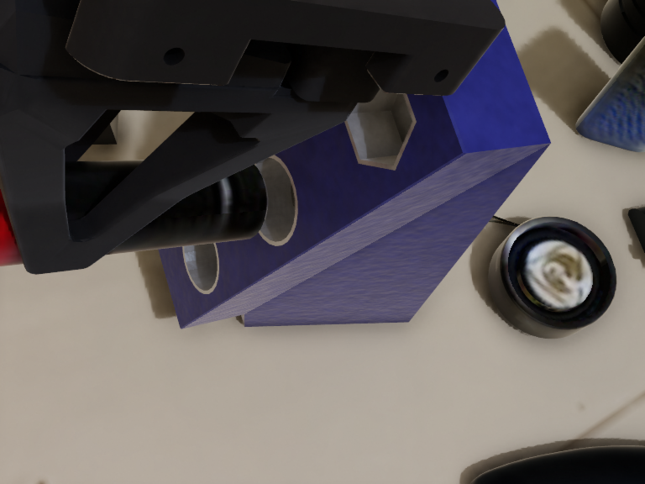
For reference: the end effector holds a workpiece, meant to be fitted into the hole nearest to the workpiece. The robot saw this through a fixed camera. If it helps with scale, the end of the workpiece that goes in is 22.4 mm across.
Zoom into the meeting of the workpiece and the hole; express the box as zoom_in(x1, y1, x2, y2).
zoom_in(0, 0, 350, 350)
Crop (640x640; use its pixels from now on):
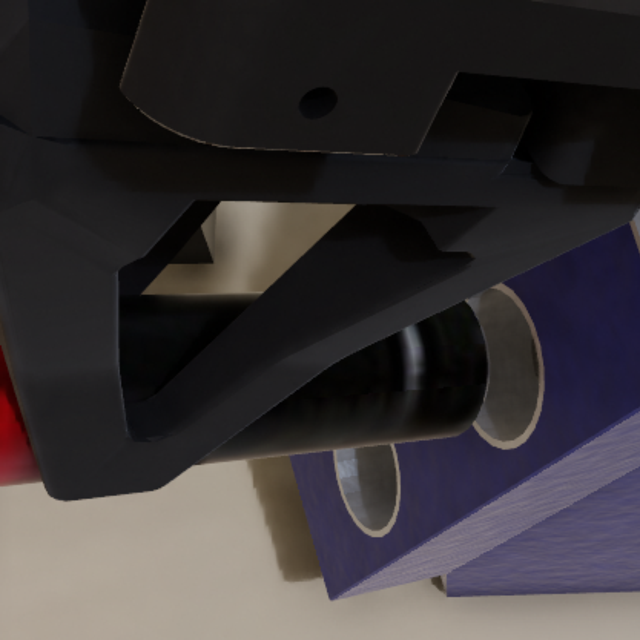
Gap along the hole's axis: 8 mm
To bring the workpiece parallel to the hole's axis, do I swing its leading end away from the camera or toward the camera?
Toward
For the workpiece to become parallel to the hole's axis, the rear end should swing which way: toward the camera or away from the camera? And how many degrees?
Away, 5°
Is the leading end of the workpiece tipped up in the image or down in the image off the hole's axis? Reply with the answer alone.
Down
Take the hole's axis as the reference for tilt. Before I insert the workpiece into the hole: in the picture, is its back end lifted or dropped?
Lifted
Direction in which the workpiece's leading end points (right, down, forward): [0.76, -0.09, 0.64]
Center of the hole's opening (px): x=495, y=365
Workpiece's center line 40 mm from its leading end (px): x=202, y=379
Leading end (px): x=452, y=362
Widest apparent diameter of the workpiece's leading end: 147 px
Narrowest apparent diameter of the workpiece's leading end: 84 px
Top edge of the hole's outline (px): x=484, y=287
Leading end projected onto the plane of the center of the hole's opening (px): x=497, y=356
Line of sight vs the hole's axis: 58°
